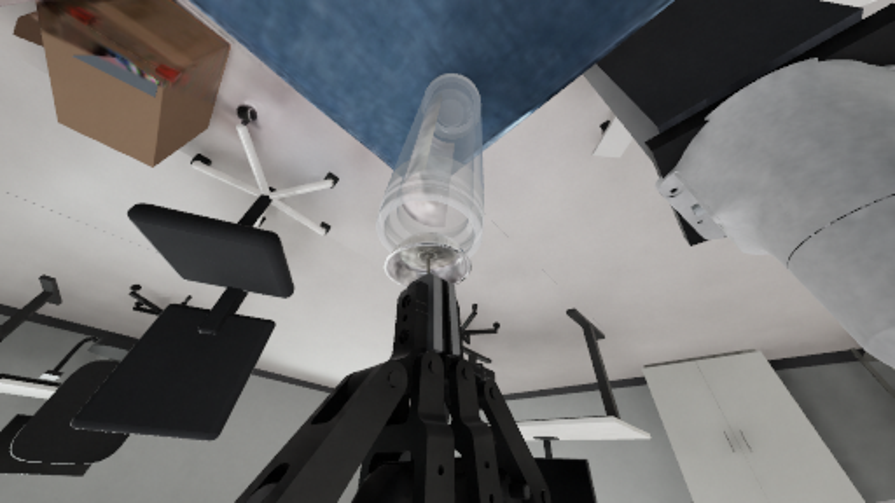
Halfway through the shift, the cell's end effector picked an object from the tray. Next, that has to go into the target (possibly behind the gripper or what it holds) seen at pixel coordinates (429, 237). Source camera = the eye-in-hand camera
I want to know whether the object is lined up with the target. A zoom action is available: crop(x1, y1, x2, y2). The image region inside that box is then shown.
crop(320, 170, 500, 350)
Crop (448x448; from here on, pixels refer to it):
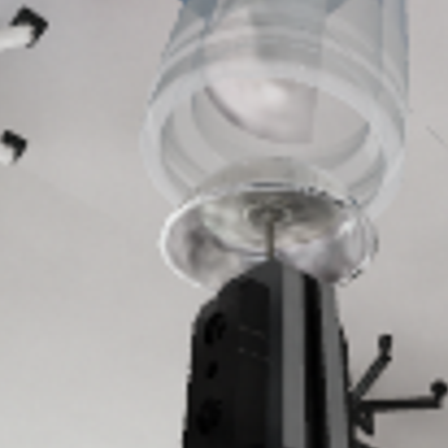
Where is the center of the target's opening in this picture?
[272, 168]
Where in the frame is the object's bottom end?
[270, 196]
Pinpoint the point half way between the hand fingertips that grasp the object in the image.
[273, 317]
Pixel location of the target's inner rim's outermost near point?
[285, 79]
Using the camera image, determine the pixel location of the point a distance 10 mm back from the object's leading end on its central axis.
[270, 232]
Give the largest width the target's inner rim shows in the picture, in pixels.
229
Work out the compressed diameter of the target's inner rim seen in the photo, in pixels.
155
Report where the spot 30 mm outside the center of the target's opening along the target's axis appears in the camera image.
[256, 274]
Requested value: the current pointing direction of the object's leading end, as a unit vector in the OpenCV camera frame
[-0.04, -0.81, 0.58]
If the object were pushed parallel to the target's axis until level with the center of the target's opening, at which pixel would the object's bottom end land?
[272, 177]
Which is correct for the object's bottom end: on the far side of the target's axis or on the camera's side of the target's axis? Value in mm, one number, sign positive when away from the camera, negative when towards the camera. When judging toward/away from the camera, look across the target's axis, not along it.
3.2
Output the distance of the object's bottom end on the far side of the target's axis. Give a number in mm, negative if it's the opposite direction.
3.2
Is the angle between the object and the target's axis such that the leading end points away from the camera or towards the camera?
Towards
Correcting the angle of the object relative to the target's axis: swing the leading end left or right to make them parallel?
Right
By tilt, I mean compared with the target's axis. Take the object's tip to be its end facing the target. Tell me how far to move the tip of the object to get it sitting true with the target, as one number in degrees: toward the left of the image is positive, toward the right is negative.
-6°
